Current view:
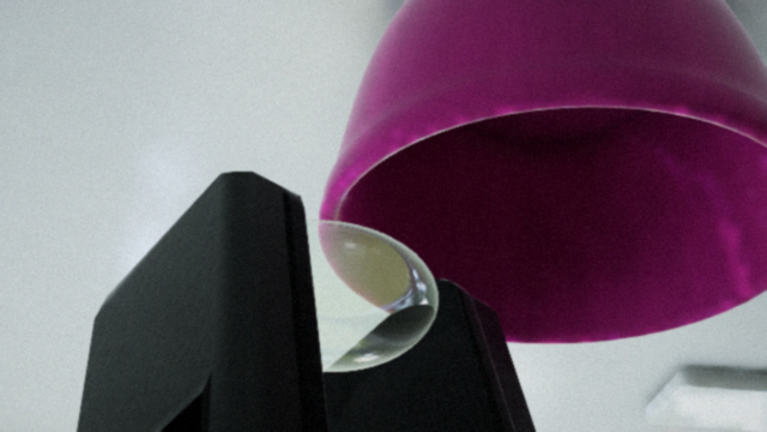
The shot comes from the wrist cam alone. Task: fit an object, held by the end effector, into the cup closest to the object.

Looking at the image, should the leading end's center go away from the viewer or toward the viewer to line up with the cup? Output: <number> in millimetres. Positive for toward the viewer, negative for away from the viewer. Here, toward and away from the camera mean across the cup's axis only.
-24.1
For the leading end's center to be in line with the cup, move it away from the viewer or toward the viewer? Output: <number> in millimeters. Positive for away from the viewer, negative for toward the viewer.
24.1
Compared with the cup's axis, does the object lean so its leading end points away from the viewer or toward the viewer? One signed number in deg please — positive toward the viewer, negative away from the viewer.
-6
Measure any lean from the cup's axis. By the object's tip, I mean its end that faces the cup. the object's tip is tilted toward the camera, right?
no
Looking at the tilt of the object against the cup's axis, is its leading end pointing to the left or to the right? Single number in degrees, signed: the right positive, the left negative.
-1
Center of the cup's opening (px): [559, 251]
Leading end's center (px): [327, 272]
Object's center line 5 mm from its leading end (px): [323, 321]
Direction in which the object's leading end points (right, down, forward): [0.04, -0.79, 0.61]
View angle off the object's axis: 57°
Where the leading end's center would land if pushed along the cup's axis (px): [341, 130]
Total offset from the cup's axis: 33.6 mm
